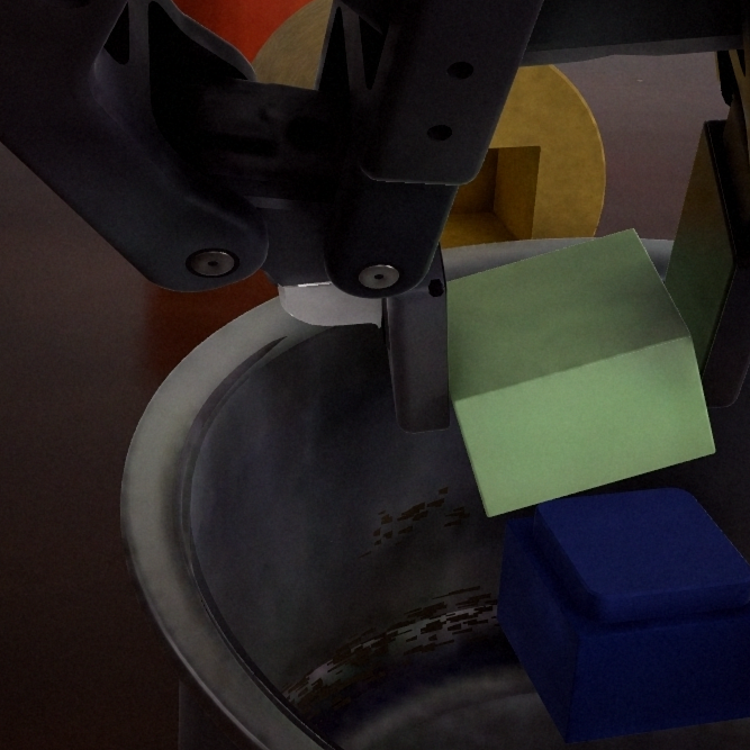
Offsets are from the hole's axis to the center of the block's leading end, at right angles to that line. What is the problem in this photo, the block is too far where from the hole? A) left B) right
A
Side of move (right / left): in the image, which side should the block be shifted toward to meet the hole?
Right
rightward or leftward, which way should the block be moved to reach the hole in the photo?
rightward
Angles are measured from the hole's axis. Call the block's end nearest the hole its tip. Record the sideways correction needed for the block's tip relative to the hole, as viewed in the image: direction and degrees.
Left, 11°
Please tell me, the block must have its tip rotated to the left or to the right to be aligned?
To the left.
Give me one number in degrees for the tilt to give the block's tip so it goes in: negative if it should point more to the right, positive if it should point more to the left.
+11°
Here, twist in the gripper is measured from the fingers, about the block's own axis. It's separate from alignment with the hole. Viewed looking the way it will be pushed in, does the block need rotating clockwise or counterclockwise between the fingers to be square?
clockwise
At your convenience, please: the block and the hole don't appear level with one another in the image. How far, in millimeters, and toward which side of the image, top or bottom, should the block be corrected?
Toward the bottom, 2.6 mm
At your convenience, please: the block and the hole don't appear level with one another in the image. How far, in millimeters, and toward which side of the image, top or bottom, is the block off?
Toward the top, 2.6 mm
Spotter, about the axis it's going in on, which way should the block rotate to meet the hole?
Clockwise
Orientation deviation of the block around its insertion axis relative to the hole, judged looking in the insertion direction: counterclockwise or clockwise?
counterclockwise
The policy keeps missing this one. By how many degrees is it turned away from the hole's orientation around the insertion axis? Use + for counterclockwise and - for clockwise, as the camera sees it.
19°
